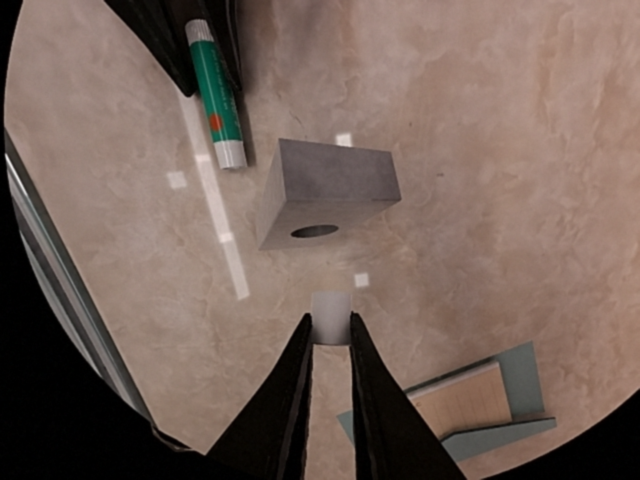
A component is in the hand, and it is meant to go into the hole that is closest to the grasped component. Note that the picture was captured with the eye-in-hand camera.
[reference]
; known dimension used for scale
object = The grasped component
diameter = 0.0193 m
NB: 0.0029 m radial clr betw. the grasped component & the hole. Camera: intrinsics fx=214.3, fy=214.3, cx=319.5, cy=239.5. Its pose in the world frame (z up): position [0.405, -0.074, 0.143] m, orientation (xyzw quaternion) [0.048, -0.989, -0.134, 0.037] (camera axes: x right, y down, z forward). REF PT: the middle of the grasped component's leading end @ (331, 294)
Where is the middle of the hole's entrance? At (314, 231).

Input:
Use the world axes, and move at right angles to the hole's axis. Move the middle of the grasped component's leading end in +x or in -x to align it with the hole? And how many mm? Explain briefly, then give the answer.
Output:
Move right ≈ -3.9 mm, along [-0.97, -0.24, 0.02]
Move away from the camera ≈ 0.4 mm, along [-0.13, 0.44, -0.89]
x: -3.9 × -0.97 + 0.4 × -0.13 = 3.7 mm
So: 3.7 mm +x

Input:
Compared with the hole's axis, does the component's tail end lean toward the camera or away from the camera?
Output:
Toward

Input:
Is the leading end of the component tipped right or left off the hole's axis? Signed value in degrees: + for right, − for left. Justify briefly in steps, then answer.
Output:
Leading end at (331, 294)
20 mm back along its center line: (330, 339)
If it were straight, that would be at (338, 338)
The difference has a component of 8.0 px left
At about 2.17 px/mm, that's 8.0 / 2.17 = 3.7 mm
Its tail end leans asin(3.7 / 20) = 11° that way, so its leading end points right
So: 11

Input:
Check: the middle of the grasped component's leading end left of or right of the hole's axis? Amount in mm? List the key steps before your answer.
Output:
Leading end at (331, 294), hole at (314, 231)
Gap along the axis ≈ 32.5 mm
Pushed straight in, it lands at (322, 230)
Its miss has a component of 7.6 px right
Scale that way ≈ 1.93 px/mm
Offset = 7.6 / 1.93 = 3.9 mm
So: 3.9 mm right

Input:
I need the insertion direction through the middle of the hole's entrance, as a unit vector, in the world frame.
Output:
[0.21, -0.87, -0.45]

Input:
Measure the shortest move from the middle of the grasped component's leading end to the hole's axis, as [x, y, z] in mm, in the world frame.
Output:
[3.8, 1.1, -0.4]
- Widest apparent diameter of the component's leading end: 40 px
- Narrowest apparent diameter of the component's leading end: 7 px
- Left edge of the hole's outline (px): (290, 235)
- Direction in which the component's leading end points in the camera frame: [0.05, -0.91, 0.40]
